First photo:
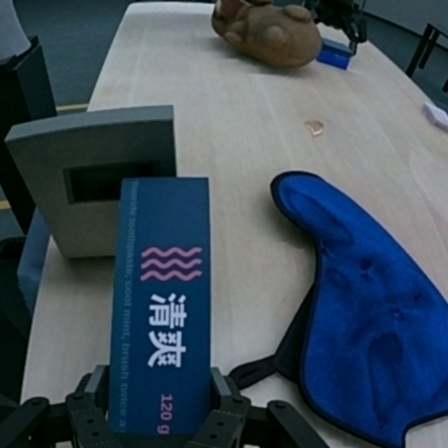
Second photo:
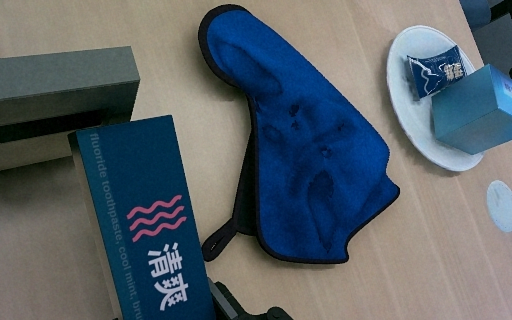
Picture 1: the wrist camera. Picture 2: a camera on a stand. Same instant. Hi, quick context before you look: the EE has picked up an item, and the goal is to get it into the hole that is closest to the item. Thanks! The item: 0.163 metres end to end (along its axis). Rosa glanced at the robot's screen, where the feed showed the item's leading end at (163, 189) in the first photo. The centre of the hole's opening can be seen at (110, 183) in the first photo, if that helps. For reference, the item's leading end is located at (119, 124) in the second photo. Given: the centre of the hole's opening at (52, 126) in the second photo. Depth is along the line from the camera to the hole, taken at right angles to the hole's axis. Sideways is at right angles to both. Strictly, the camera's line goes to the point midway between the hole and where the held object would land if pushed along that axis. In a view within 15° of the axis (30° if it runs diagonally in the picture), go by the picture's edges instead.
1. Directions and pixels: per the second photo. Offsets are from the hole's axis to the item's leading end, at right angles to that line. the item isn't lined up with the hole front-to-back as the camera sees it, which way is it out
back, away from the camera
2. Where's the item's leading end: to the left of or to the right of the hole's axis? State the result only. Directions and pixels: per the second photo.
right
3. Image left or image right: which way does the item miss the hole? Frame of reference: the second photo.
Image right
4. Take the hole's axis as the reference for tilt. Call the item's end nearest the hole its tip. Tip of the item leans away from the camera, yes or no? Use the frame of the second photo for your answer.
No
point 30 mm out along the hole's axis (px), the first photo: (104, 215)
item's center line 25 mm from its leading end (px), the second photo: (129, 165)
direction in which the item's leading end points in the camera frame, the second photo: [-0.19, -0.97, -0.13]
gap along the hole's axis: 5 mm
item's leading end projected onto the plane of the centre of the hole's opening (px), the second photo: (117, 116)
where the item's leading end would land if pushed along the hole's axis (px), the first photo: (163, 184)
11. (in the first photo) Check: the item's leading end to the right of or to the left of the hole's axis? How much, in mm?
34 mm right
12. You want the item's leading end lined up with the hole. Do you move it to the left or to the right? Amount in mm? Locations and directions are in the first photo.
34 mm left
